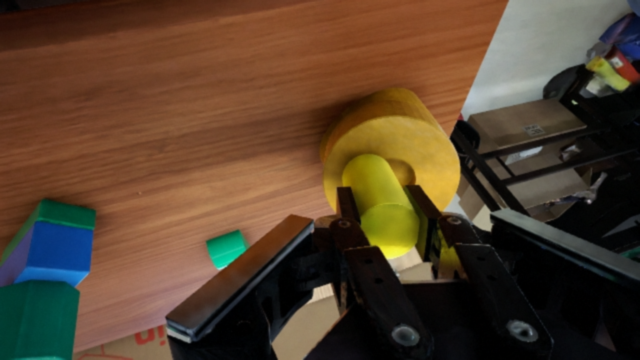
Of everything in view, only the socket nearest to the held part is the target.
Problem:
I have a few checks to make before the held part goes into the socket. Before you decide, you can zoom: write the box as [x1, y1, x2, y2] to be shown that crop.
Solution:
[270, 140, 430, 300]
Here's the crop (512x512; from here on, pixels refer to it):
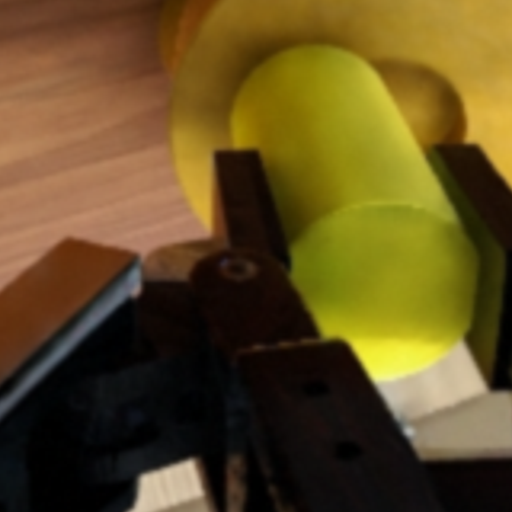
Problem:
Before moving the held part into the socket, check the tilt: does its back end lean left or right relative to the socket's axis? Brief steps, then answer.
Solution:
Leading end at (310,118)
50 mm back along its center line: (359,262)
If it were straight, that would be at (328,282)
The difference has a component of 34.7 px right
At about 6.87 px/mm, that's 34.7 / 6.87 = 5.1 mm
Its back end leans asin(5.1 / 50) = 6° that way, so its leading end points left
Answer: right
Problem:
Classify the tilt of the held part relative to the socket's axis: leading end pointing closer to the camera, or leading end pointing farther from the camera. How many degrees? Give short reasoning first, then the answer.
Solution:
Leading end at (310,118)
50 mm back along its center line: (359,262)
If it were straight, that would be at (328,282)
The difference has a component of 13.5 px closer to the camera
At about 5.47 px/mm, that's 13.5 / 5.47 = 2.5 mm
Its back end leans asin(2.5 / 50) = 3° that way, so its leading end points farther from the camera
Answer: farther, 3 deg
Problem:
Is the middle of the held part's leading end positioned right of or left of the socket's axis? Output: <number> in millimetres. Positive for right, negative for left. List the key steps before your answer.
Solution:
Leading end at (310,118), socket at (383,131)
Gap along the axis ≈ 2.7 mm
Pushed straight in, it lands at (309,111)
Its miss has a component of 70.1 px left
Scale that way ≈ 5.31 px/mm
Offset = 70.1 / 5.31 = 13.2 mm
Answer: -13.2
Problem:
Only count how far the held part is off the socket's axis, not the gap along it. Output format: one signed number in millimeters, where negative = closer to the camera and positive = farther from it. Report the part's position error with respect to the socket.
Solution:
-7.1
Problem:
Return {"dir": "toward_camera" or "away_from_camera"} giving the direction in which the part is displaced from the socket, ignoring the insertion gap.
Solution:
{"dir": "toward_camera"}
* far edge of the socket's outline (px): (394,198)
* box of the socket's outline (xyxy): [302, 58, 466, 199]
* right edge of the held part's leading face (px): (389,101)
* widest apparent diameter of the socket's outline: 165 px
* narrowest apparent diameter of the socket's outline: 140 px
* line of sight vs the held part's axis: 27 deg
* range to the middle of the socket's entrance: 21.0 cm
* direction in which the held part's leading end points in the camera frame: [-0.02, -0.43, 0.90]
